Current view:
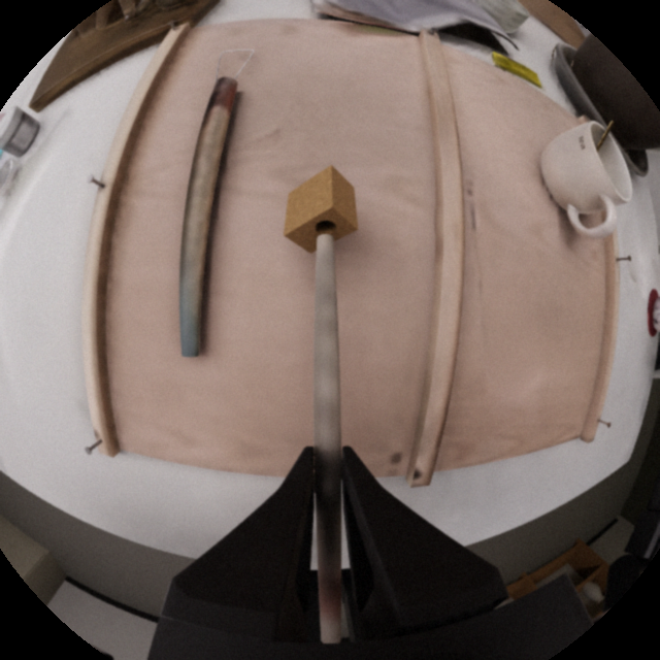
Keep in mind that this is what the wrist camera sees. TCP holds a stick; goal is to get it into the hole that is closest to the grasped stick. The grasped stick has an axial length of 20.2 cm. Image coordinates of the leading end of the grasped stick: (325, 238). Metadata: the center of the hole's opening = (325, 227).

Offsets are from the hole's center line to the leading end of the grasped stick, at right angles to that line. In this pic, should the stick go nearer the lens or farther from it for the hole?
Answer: Nearer
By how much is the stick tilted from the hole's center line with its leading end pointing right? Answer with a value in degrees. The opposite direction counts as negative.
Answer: 0
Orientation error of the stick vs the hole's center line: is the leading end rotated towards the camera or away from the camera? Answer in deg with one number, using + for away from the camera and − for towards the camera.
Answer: -7
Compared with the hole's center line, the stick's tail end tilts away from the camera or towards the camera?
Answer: Away
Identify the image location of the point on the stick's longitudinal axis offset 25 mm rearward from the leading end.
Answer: (325, 287)
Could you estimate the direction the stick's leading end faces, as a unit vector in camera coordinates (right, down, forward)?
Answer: [-0.01, -0.97, 0.25]
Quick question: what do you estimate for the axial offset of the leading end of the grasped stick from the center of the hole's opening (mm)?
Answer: 3.3
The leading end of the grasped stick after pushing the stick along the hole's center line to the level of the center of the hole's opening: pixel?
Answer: (325, 233)
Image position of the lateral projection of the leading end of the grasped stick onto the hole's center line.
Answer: (325, 232)
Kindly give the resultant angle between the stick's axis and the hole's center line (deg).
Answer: 7
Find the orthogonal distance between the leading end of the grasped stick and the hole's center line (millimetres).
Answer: 4.1
